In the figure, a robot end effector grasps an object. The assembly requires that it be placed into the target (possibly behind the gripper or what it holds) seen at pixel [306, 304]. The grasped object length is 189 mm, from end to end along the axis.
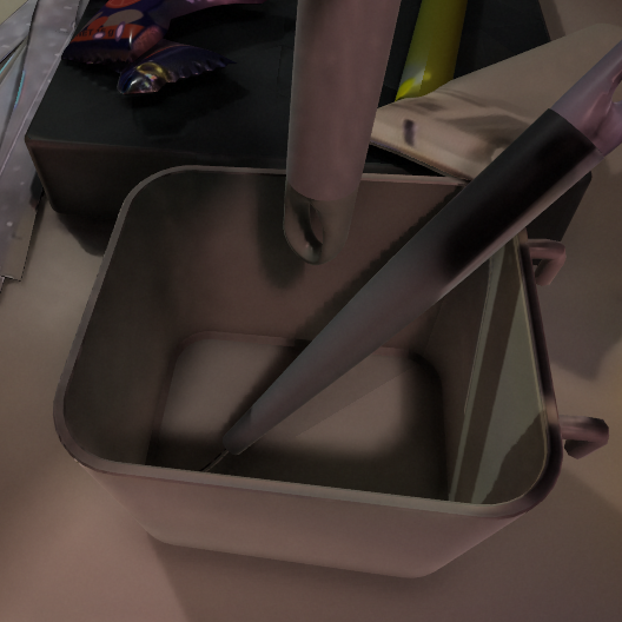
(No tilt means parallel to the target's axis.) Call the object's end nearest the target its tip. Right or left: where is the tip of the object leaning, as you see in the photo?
left
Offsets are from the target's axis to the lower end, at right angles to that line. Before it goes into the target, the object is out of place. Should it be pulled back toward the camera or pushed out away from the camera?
Pulled back
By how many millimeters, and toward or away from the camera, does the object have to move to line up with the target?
12.7 mm toward the camera.
